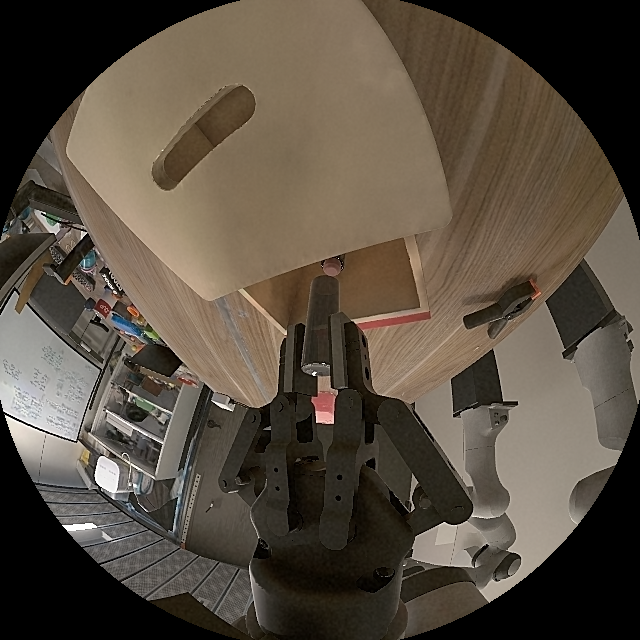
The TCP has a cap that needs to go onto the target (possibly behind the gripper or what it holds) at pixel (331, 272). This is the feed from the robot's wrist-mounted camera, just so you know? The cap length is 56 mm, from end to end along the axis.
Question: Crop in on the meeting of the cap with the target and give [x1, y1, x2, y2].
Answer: [280, 240, 380, 340]
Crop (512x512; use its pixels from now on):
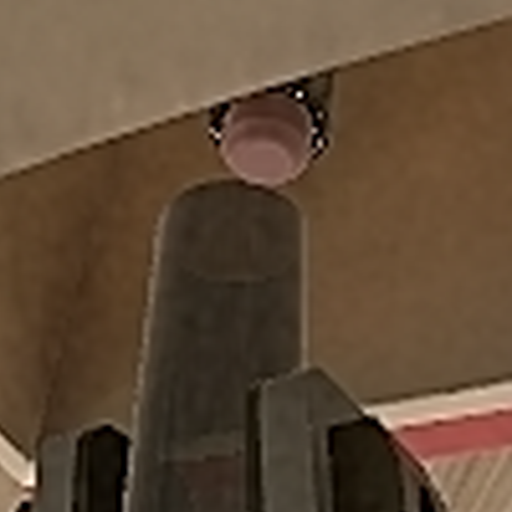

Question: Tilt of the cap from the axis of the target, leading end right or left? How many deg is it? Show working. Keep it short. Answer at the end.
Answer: Leading end at (233, 234)
30 mm back along its center line: (218, 438)
If it were straight, that would be at (195, 435)
The difference has a component of 23.1 px right
At about 9.36 px/mm, that's 23.1 / 9.36 = 2.5 mm
Its back end leans asin(2.5 / 30) = 5° that way, so its leading end points left
=> 5° left

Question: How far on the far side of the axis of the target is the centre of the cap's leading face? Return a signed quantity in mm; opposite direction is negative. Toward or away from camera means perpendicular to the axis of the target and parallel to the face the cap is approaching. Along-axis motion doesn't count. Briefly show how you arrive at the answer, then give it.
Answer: Leading end at (233, 234), target at (262, 163)
Gap along the axis ≈ 9.8 mm
Pushed straight on, it lands at (243, 180)
Its miss has a component of 19.8 px away from the camera
Scale that way ≈ 5.69 px/mm
Offset = 19.8 / 5.69 = 3.5 mm
=> 3.5
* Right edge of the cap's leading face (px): (308, 243)
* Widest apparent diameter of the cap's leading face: 151 px
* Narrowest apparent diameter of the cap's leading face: 104 px
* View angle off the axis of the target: 43°
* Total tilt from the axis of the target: 5°
